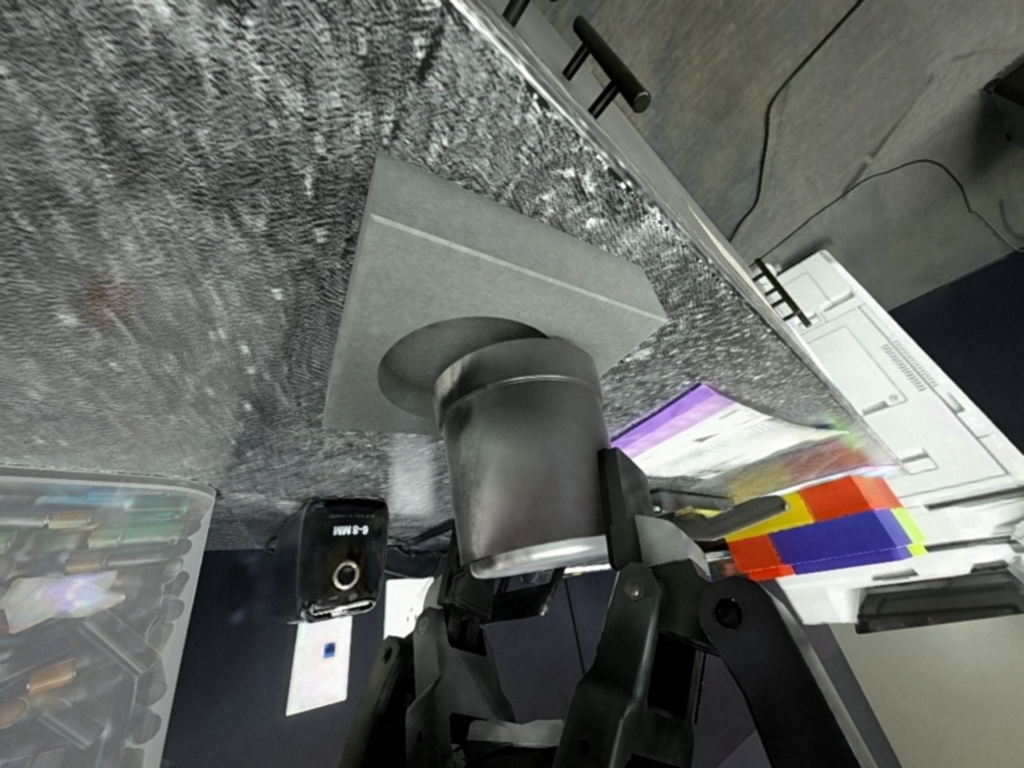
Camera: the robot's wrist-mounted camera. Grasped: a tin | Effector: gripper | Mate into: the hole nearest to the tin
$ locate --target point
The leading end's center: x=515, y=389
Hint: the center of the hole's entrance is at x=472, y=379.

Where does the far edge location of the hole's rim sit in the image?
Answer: x=481, y=419

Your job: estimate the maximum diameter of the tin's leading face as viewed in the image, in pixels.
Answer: 167

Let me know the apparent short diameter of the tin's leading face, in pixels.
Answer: 84

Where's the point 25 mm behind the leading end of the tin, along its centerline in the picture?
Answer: x=525, y=440

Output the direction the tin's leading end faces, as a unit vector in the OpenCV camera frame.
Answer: [-0.15, -0.85, 0.51]

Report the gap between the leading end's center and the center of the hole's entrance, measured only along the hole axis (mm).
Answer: 3

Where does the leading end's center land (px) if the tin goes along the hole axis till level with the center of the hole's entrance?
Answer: x=514, y=383

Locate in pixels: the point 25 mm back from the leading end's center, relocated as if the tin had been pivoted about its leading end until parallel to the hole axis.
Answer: x=524, y=440

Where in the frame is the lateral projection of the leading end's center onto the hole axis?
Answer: x=473, y=386

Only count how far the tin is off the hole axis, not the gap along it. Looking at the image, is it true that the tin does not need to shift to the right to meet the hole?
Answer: Yes

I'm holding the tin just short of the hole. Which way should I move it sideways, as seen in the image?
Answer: Left.

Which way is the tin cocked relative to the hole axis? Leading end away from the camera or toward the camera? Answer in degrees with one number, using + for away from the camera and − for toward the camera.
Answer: -1

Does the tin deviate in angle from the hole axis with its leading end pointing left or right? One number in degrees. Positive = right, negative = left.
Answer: 0

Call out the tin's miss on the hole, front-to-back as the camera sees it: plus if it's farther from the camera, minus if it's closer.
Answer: +8 mm

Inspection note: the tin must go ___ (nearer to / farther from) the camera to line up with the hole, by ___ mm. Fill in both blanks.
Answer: Nearer to, 8 mm
